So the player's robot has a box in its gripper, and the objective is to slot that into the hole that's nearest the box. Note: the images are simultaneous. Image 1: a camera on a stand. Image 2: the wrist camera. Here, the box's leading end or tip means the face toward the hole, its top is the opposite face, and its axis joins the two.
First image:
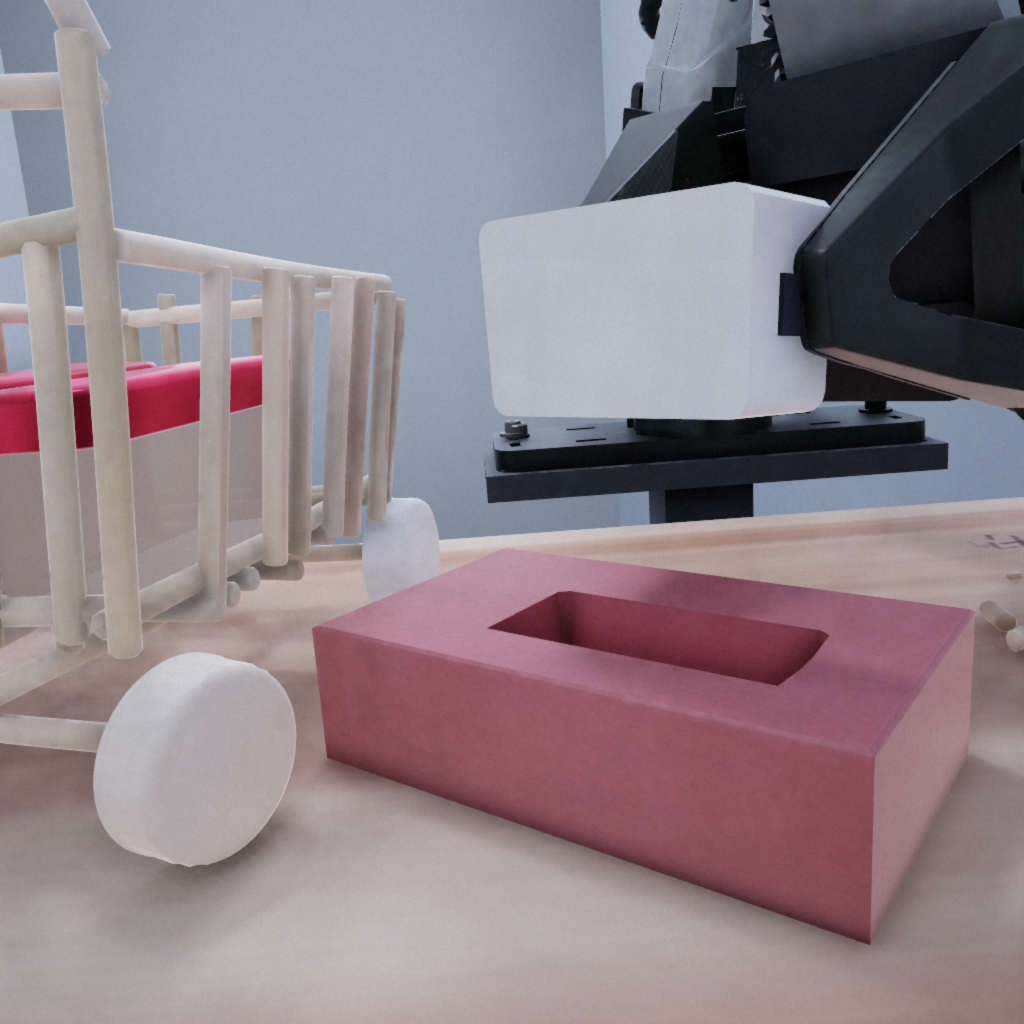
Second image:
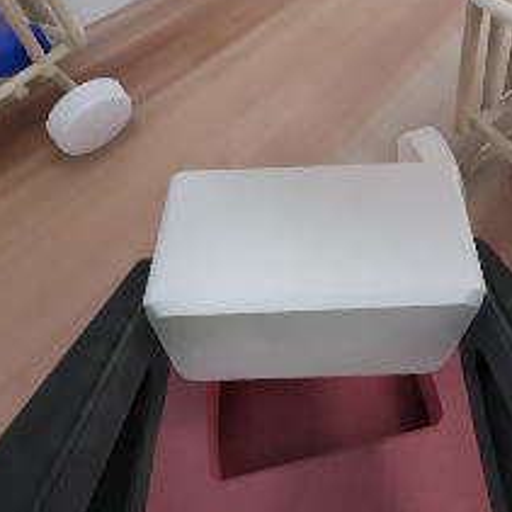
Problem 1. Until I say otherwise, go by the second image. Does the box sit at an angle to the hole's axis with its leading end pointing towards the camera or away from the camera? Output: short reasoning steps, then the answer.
Leading end at [315, 310]
30 mm back along its center line: [308, 233]
If it were straight, that would be at [307, 219]
The difference has a component of 13.8 px towards the camera
At about 5.75 px/mm, that's 13.8 / 5.75 = 2.4 mm
Its top leans asin(2.4 / 30) = 5° that way, so its leading end points away from the camera
=> Away
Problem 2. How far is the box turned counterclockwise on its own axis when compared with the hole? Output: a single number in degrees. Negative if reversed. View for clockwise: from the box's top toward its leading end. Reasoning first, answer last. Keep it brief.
Across its leading end, its midline runs from [197, 314] to [432, 305]
Matched to the hole, that would run from [195, 336] to [427, 284]
So it's rolled about 9° clockwise
=> -9
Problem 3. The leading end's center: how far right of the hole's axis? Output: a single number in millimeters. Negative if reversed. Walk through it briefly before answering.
Leading end at [315, 310], hole at [320, 386]
Gap along the axis ≈ 35.6 mm
Pushed straight in, it lands at [321, 386]
Its miss has a component of 1.1 px right
Scale that way ≈ 4.29 px/mm
Offset = 1.1 / 4.29 = 0.3 mm
=> 0.3
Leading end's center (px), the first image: [647, 417]
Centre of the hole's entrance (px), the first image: [655, 630]
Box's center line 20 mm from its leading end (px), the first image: [649, 287]
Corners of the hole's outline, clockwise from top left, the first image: [486, 628], [562, 589], [837, 632], [782, 686]
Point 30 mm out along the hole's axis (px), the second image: [314, 323]
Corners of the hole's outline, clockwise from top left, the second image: [206, 354], [411, 307], [446, 422], [205, 485]
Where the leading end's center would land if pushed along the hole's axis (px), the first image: [654, 630]
